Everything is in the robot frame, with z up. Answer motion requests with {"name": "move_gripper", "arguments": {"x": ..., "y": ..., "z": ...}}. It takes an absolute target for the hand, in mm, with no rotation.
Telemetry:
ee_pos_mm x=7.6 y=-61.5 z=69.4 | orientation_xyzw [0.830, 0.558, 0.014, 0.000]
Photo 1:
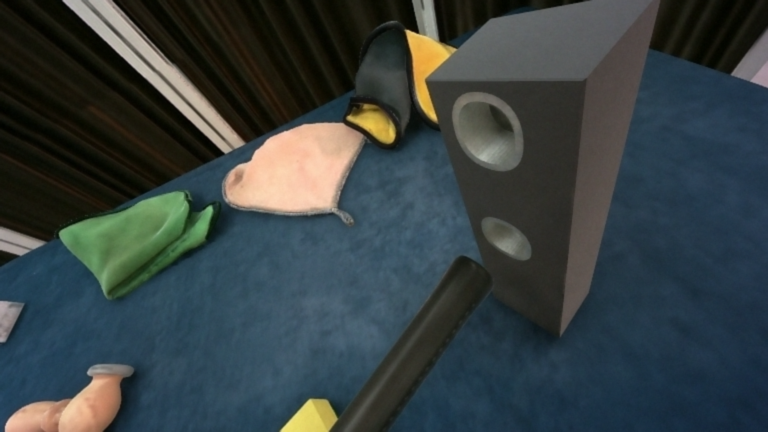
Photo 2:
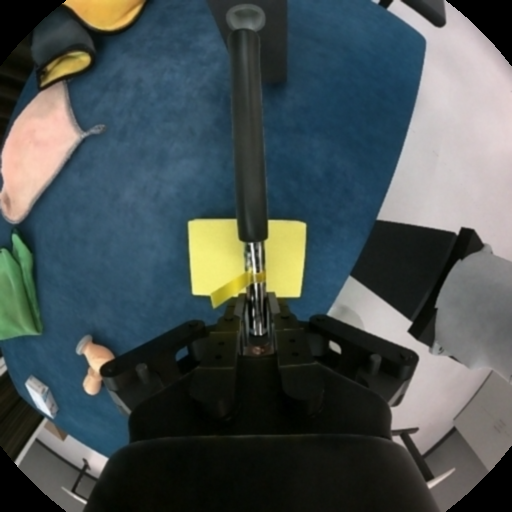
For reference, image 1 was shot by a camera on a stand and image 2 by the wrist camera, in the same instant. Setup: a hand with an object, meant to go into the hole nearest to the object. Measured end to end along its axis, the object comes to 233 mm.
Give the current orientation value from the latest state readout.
[0.830, 0.558, 0.014, 0.000]
